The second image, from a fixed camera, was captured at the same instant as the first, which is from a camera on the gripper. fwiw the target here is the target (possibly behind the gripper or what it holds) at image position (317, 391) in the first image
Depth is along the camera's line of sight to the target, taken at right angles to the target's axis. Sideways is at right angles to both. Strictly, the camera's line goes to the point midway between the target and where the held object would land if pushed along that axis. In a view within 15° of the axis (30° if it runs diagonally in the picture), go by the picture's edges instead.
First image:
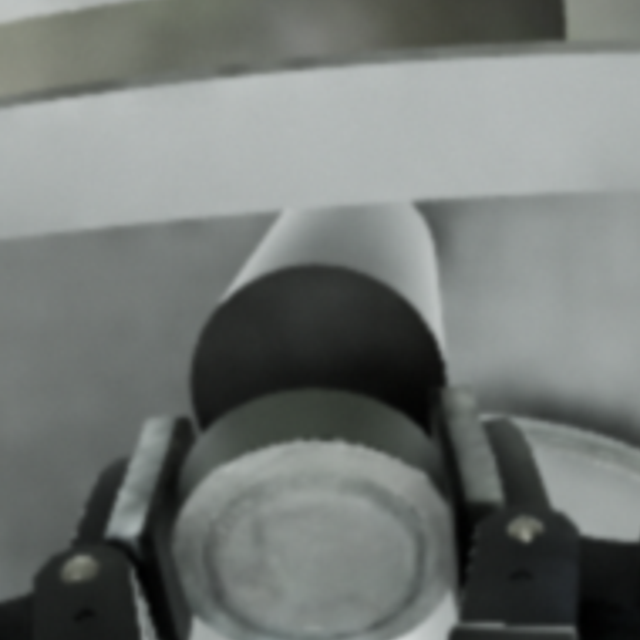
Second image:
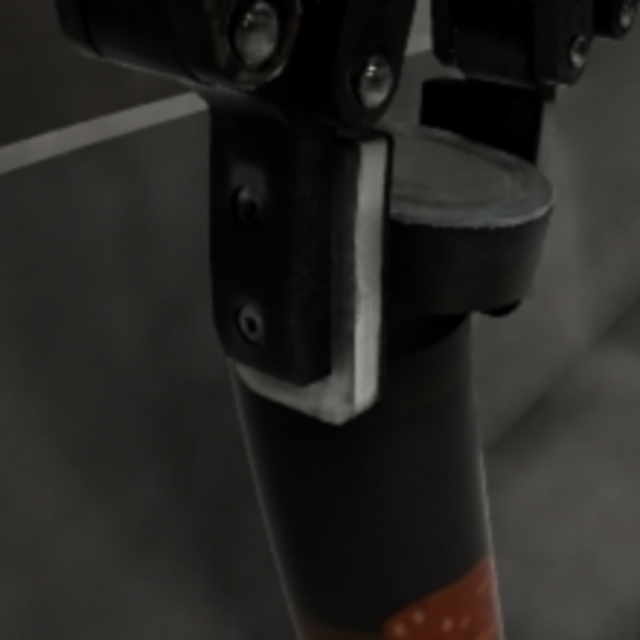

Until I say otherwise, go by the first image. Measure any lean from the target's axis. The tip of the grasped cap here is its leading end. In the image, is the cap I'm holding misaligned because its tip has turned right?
No

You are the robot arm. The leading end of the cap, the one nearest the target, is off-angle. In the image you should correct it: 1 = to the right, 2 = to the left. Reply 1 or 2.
1

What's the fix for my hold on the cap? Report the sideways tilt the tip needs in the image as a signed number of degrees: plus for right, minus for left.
8°

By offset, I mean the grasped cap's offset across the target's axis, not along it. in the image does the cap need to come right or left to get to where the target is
left

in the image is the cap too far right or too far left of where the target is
too far right

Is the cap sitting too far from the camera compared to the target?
Yes

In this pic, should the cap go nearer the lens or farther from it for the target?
Nearer

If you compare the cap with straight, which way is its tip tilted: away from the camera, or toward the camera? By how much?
Toward the camera, 10 degrees

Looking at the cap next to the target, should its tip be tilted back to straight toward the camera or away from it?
Its tip should be tilted back away from the camera.
